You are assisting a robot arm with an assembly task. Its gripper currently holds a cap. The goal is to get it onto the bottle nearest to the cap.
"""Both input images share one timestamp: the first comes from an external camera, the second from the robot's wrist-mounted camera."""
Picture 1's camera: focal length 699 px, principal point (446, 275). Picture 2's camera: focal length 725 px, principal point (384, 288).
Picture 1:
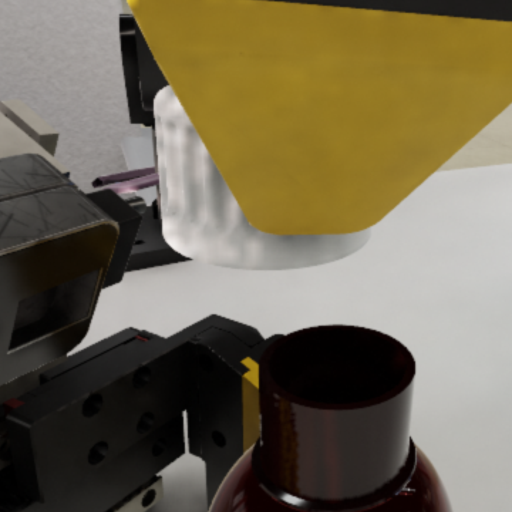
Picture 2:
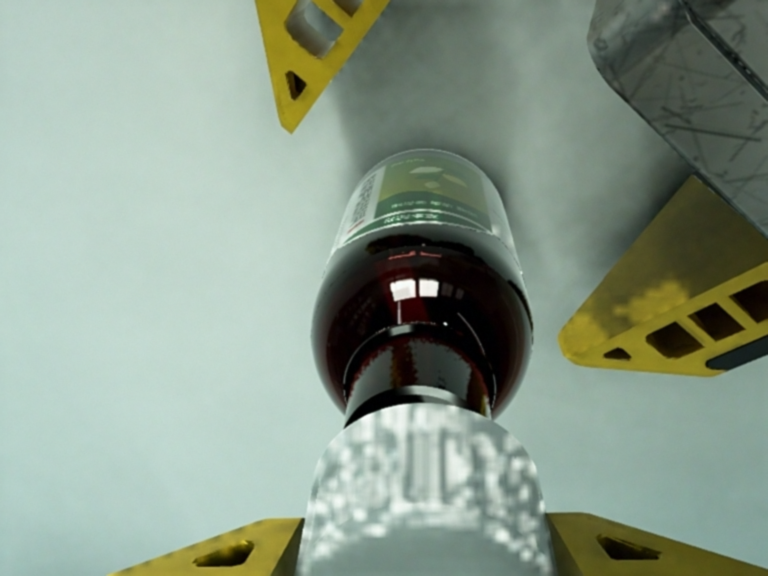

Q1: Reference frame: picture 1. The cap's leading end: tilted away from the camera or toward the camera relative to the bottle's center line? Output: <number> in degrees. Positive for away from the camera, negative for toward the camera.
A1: -1
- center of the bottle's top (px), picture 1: (338, 363)
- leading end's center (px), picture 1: (270, 228)
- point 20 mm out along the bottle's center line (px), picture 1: (342, 252)
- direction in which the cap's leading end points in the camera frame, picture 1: [-0.08, 0.90, 0.42]
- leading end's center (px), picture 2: (425, 498)
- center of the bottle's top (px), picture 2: (416, 451)
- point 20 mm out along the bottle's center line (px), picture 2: (413, 539)
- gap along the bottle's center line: 23 mm
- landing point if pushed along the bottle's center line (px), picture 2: (427, 398)
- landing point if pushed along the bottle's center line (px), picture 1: (272, 362)
